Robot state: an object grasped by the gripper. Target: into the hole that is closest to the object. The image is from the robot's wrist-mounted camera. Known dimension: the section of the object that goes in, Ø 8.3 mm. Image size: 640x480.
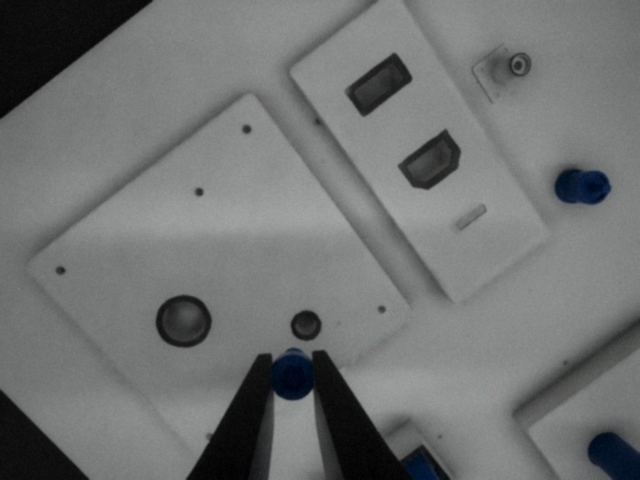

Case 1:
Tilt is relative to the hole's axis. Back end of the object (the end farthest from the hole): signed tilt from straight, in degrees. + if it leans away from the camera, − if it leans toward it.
-14°

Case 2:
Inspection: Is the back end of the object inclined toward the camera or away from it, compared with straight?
The back end is inclined 14° toward the camera.

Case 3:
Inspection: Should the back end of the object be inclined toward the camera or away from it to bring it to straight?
The back end should be inclined 14° away from the camera.

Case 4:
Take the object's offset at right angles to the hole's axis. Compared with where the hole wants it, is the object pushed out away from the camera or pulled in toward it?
Pushed out

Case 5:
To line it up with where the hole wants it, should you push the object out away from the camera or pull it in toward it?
Pull in

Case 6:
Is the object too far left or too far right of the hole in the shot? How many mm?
Left, 6 mm
